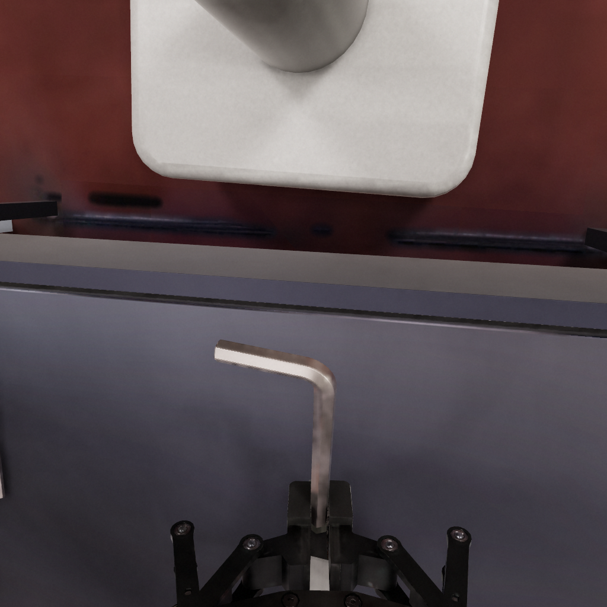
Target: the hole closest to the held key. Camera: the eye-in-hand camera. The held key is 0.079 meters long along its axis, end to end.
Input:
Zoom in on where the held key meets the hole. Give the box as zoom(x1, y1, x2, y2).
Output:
zoom(250, 430, 390, 570)
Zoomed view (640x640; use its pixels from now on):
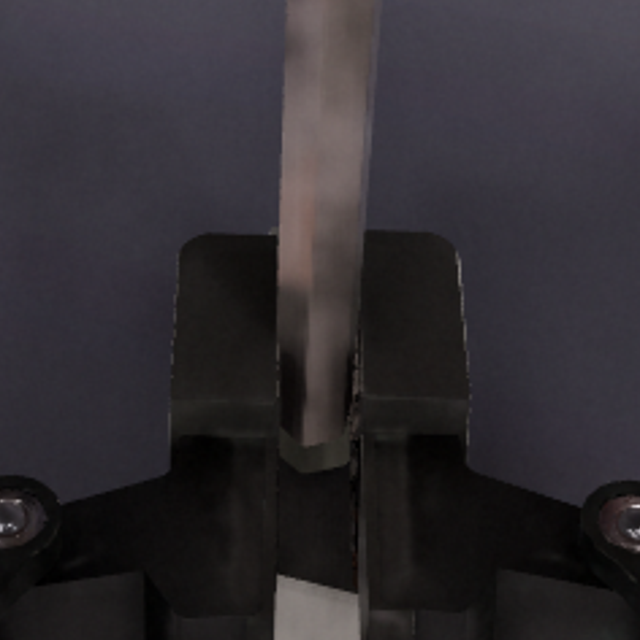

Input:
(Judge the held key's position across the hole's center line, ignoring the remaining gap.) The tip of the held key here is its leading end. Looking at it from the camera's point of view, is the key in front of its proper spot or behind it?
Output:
front

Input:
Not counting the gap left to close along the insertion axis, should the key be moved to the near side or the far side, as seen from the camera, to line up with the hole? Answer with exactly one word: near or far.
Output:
far

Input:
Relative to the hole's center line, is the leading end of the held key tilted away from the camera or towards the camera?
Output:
away

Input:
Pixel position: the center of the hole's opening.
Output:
x=313, y=436

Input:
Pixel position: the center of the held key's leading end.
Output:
x=312, y=410

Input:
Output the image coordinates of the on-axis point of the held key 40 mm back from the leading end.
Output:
x=328, y=114

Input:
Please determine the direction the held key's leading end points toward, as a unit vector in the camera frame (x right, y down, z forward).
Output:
[-0.01, 0.77, 0.64]

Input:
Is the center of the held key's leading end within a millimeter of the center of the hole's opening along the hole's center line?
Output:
no

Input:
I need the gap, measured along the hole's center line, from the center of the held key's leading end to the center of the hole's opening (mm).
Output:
9.2 mm
